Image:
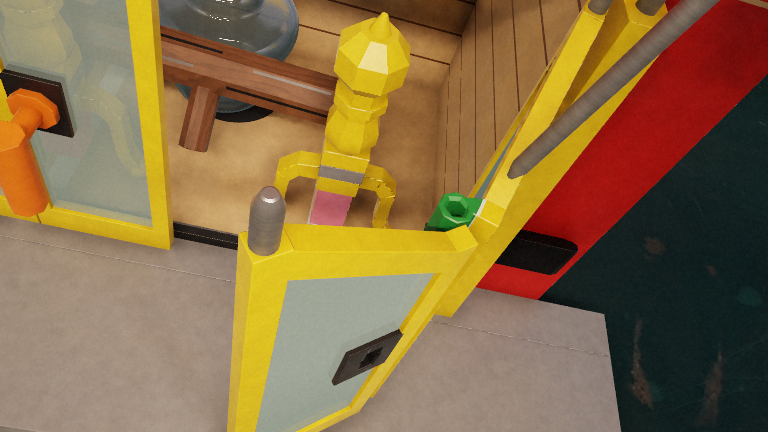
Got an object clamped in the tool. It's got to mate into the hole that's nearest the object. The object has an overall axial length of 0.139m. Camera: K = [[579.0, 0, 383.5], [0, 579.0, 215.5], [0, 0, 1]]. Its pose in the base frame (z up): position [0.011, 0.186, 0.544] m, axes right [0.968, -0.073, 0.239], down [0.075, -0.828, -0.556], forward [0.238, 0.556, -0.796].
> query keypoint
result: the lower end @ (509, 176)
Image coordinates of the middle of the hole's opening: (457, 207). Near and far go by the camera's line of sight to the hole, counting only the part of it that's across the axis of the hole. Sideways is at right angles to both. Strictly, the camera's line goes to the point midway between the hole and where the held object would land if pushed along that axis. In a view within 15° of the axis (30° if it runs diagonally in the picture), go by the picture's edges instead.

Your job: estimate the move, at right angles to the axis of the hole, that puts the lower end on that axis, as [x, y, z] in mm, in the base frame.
[-6.1, 2.3, 0.0]
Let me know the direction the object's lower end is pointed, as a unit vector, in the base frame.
[-0.17, 0.06, -0.98]
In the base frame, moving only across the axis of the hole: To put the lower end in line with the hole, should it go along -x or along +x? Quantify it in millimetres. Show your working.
Move right ≈ -6.3 mm, along [0.82, -0.57, 0.00]
Move to the far side ≈ -1.6 mm, along [0.57, 0.82, 0.00]
x: -6.3 × 0.82 + -1.6 × 0.57 = -6.1 mm
Answer: 6.1 mm -x
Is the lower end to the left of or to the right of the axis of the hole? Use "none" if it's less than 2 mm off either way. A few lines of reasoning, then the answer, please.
Lower end at (509, 176), hole at (457, 207)
Gap along the axis ≈ 15.7 mm
Pushed straight in, it lands at (482, 216)
Its miss has a component of 26.7 px right
Scale that way ≈ 4.21 px/mm
Offset = 26.7 / 4.21 = 6.3 mm
Answer: Right
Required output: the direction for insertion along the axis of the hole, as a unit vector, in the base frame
[0.00, 0.00, -1.00]
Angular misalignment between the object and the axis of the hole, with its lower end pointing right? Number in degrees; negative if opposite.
-10
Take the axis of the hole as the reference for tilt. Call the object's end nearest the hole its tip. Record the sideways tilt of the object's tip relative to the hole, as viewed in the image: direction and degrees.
Left, 10°
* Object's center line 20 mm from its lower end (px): (569, 120)
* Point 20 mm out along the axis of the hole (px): (489, 153)
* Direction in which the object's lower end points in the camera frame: [-0.41, 0.48, 0.78]
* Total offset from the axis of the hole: 6.5 mm
